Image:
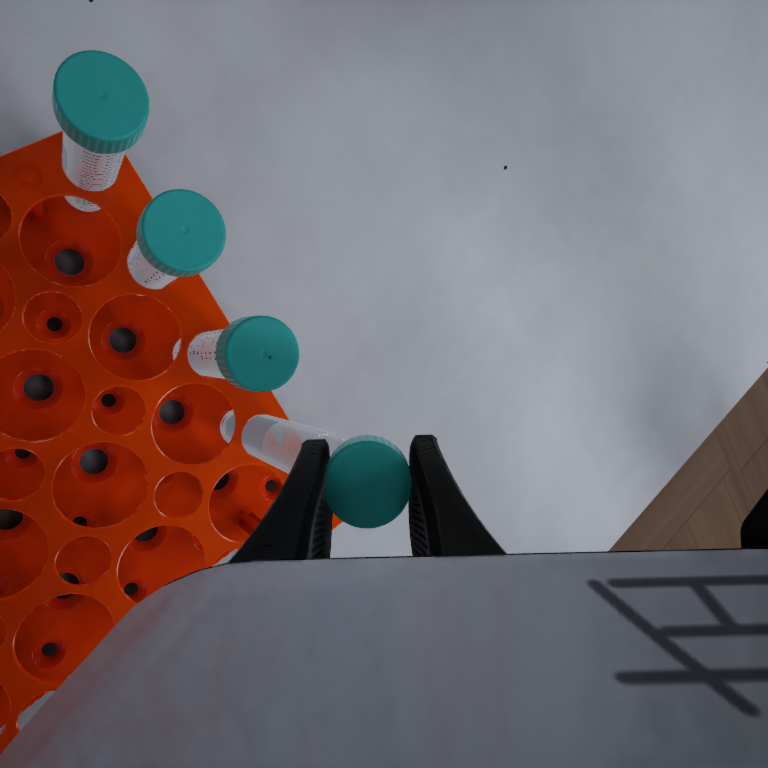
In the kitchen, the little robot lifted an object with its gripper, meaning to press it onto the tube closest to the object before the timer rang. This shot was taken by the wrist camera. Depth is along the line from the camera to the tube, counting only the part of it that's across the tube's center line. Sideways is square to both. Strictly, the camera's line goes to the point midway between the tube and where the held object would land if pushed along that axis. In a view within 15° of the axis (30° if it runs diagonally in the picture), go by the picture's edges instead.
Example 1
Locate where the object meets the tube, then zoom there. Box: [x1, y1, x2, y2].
[210, 350, 420, 560]
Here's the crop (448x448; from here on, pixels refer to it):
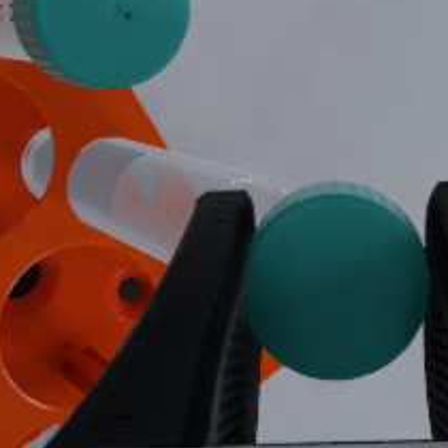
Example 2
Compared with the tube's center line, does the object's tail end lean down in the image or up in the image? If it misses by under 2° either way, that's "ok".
Down
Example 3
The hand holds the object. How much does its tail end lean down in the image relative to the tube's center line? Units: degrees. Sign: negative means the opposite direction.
+10
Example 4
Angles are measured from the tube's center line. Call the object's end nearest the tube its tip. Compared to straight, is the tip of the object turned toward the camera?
No
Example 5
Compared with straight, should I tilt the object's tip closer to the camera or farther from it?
Closer to the camera.
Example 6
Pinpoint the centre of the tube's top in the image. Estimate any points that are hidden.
(247, 235)
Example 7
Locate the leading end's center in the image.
(336, 271)
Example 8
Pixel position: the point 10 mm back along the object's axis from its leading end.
(335, 287)
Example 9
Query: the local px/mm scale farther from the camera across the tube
6.6
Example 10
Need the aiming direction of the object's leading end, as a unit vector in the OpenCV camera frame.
[-0.02, -0.03, 1.00]
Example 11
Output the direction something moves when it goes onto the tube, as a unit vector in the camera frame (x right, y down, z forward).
[-0.47, -0.05, 0.88]
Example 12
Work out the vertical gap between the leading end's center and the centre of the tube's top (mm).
27.3 mm
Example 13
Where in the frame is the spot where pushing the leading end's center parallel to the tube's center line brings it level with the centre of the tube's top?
(246, 235)
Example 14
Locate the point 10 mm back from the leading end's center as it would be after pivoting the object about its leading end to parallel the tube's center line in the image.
(376, 287)
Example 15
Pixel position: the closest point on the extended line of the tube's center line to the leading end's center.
(336, 271)
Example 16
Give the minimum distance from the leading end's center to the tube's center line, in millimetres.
0.1 mm
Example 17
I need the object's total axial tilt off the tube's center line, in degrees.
27°
